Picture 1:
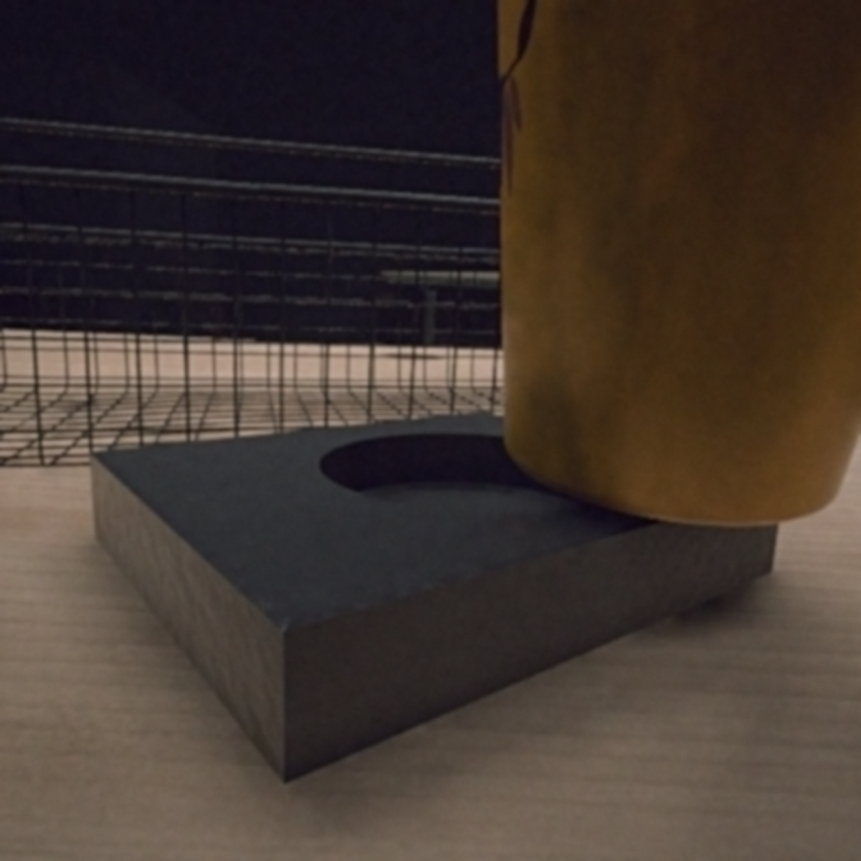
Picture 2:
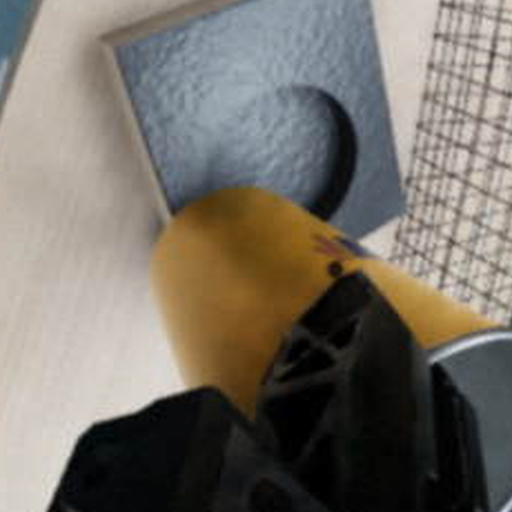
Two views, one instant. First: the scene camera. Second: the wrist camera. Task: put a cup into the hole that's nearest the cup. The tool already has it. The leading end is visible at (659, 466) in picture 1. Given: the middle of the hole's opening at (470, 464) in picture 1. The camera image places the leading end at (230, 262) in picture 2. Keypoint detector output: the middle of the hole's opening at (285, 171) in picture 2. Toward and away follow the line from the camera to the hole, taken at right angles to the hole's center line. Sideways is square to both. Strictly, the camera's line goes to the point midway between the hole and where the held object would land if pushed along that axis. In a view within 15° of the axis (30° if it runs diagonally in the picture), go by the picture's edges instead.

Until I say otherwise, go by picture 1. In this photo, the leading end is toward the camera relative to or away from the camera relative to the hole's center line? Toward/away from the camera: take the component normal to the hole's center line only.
Toward
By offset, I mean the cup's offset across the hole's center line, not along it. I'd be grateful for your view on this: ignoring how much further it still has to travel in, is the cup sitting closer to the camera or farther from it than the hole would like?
closer
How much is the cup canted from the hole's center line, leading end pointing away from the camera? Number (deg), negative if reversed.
4
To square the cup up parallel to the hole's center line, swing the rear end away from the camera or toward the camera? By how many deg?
Away, 4°
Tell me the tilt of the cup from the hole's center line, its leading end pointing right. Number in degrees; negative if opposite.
-2
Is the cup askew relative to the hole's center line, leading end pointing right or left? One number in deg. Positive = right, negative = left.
-2
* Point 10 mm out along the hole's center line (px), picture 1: (472, 416)
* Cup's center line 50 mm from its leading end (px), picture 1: (702, 188)
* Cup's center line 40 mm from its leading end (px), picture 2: (281, 325)
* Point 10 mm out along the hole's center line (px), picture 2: (300, 181)
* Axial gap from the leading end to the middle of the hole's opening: 4 mm
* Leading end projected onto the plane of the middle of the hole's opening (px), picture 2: (225, 257)
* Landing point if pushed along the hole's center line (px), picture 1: (657, 486)
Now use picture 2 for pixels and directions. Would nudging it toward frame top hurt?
No
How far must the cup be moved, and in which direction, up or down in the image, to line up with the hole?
37 mm up
